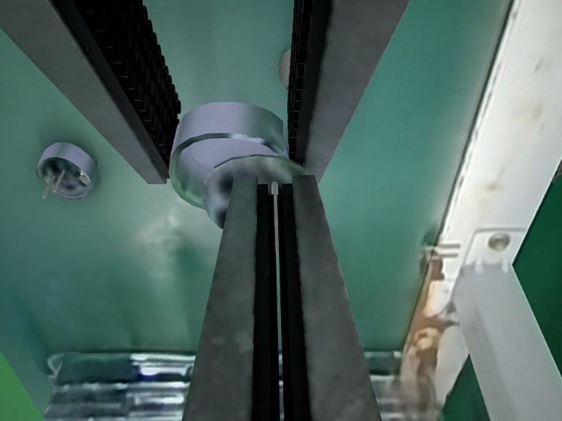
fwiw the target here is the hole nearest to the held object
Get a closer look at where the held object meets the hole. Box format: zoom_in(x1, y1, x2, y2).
zoom_in(130, 20, 420, 310)
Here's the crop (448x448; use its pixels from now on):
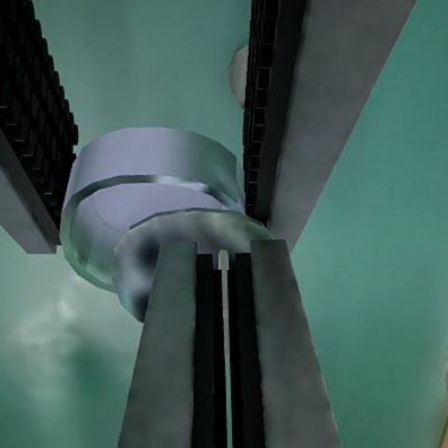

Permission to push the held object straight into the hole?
No. Swing the held object's tail end 11 degrees away from the viewer, pivoting on its leading end. Move the held object 6.3 mm to the left and 1.7 mm toward the viewer. Then guide it straight in.

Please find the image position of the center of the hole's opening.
(155,240)

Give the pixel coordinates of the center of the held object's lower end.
(198,271)

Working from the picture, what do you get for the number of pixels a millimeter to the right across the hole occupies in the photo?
7.0

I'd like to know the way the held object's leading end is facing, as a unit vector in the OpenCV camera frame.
[-0.02, -0.53, 0.84]

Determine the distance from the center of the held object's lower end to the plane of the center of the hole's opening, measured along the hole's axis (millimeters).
4.2 mm
